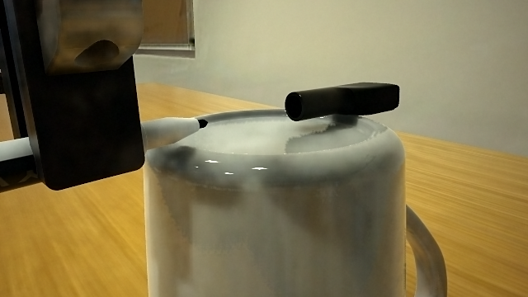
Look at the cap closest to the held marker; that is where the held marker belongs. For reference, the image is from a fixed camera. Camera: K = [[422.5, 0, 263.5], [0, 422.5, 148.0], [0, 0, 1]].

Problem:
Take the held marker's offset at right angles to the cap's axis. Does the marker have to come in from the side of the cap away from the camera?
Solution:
No

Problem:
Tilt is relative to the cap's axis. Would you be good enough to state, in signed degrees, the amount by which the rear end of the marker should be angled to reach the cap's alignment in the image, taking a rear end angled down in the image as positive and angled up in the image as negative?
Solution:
-2°

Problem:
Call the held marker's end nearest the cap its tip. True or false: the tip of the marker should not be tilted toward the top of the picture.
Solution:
True

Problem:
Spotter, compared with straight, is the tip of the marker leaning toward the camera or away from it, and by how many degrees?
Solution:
Away from the camera, 3°

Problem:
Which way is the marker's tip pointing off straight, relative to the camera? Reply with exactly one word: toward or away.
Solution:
away

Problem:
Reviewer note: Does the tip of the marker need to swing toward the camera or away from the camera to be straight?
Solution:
The tip needs to swing 3° toward the camera.
